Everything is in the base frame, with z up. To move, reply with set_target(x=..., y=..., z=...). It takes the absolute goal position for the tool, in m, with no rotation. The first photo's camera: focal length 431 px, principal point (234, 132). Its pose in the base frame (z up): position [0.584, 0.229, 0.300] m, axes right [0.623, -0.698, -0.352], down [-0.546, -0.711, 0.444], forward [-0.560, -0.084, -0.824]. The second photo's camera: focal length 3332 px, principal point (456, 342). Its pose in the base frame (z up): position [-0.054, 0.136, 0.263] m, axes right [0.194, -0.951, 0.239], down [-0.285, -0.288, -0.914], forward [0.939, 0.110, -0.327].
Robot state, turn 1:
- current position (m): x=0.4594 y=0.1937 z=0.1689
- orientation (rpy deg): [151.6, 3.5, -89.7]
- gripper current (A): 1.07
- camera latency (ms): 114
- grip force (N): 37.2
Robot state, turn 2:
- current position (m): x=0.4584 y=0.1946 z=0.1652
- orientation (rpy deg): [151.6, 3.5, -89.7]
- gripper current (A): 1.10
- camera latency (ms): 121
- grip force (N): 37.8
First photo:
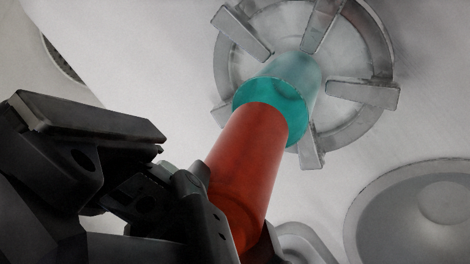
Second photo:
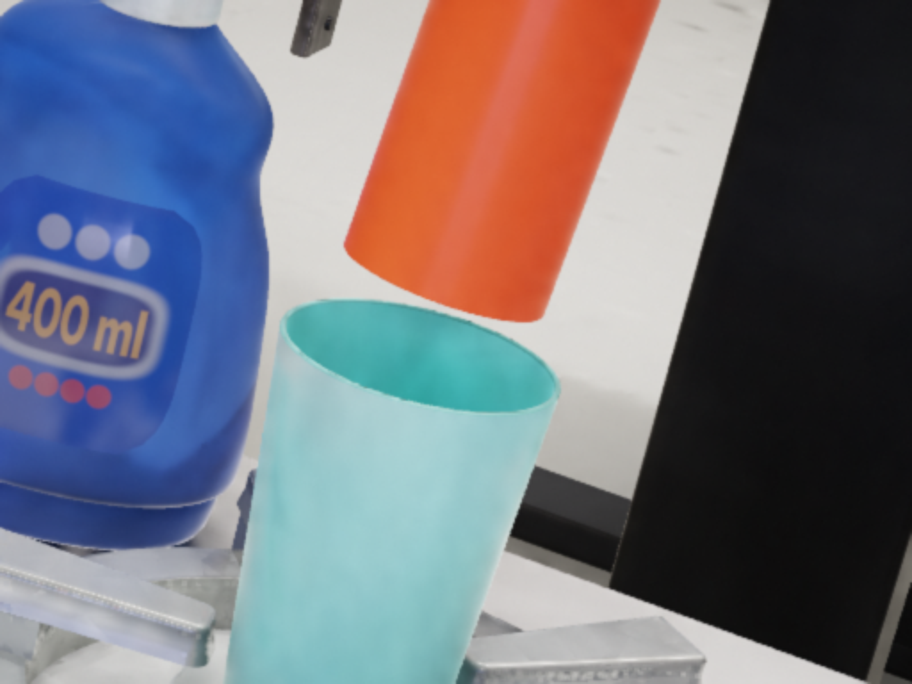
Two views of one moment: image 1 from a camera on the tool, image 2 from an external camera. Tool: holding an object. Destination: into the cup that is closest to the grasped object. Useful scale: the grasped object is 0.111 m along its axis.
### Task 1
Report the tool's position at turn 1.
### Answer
x=0.4594 y=0.1937 z=0.1689
